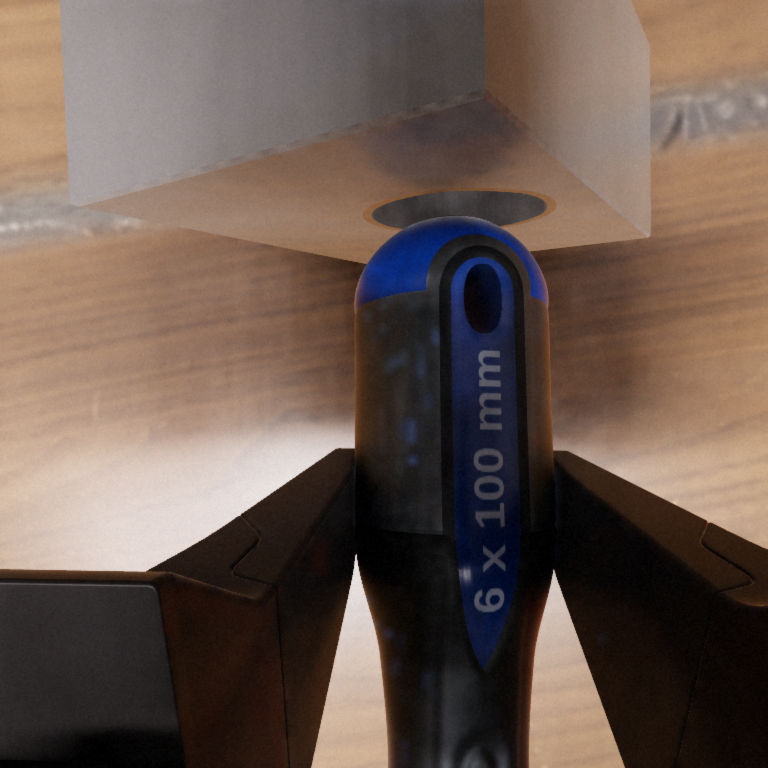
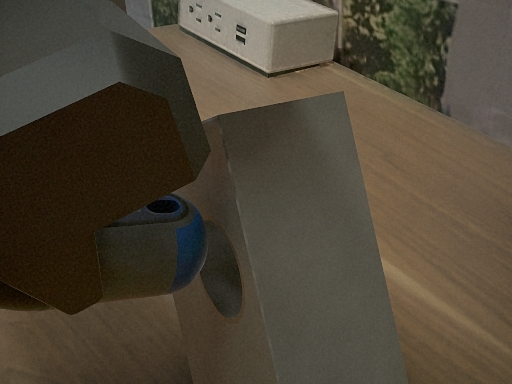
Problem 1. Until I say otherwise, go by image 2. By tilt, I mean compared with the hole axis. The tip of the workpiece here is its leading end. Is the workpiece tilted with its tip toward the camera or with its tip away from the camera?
It's tilted 5° with its tip away from the camera.
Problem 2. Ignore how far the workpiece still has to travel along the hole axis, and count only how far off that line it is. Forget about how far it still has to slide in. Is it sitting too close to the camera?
Yes
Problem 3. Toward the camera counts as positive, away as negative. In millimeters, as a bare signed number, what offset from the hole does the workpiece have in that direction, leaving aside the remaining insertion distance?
5.3
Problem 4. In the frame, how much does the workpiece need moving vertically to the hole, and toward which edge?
11.6 mm, toward the bottom edge
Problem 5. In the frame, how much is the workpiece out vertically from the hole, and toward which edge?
11.6 mm, toward the top edge
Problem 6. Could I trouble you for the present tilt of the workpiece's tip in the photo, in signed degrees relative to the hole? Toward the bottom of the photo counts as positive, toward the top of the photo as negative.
+9°
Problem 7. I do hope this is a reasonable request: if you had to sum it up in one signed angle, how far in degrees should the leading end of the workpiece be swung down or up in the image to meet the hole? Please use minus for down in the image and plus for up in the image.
+9°
